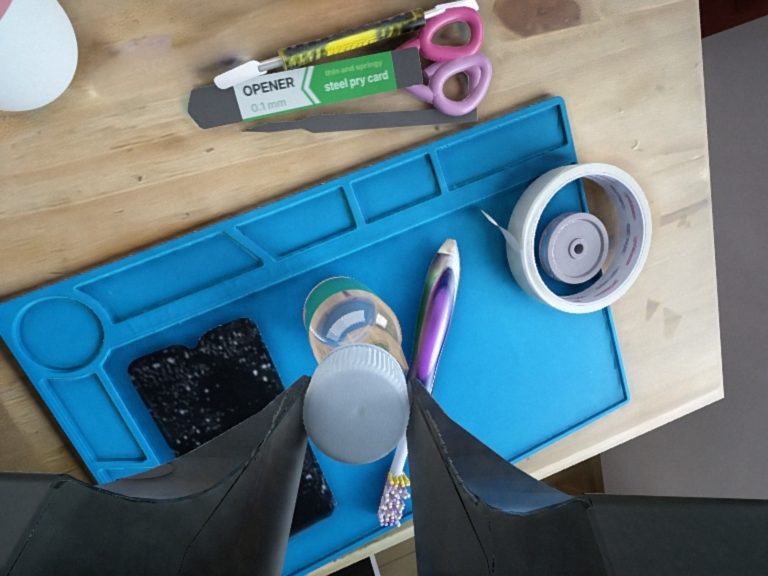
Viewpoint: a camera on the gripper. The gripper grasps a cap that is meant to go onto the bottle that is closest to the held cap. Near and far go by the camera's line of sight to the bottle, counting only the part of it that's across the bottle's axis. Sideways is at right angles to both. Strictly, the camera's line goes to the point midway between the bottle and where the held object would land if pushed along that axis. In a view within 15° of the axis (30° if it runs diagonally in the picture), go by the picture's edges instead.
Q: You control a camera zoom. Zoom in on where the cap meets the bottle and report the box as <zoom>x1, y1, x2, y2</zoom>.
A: <zoom>200, 280, 410, 490</zoom>
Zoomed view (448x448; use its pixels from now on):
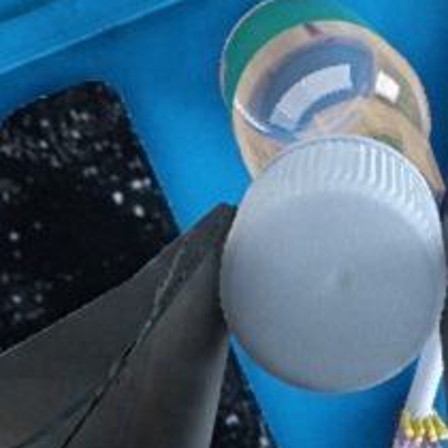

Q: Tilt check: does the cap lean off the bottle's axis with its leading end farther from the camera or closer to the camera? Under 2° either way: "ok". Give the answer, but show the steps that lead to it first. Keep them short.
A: Leading end at (339, 230)
20 mm back along its center line: (333, 280)
If it were straight, that would be at (368, 290)
The difference has a component of 24.5 px closer to the camera
At about 6.42 px/mm, that's 24.5 / 6.42 = 3.8 mm
Its tail end leans asin(3.8 / 20) = 11° that way, so its leading end points farther from the camera
Answer: farther

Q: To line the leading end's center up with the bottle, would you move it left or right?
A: right

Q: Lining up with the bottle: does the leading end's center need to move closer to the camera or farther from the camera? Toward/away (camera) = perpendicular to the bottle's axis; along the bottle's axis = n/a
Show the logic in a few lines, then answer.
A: Leading end at (339, 230), bottle at (378, 192)
Gap along the axis ≈ 27.1 mm
Pushed straight on, it lands at (309, 170)
Its miss has a component of 53.9 px closer to the camera
Scale that way ≈ 4.87 px/mm
Offset = 53.9 / 4.87 = 11.1 mm
Answer: farther

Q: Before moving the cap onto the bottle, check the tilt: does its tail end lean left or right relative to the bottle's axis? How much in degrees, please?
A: left, 10°

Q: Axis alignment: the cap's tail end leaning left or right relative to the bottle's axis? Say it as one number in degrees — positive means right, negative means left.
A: -10

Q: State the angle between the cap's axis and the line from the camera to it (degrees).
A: 19°

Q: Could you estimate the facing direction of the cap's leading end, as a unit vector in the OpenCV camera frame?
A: [-0.02, -0.11, 0.99]
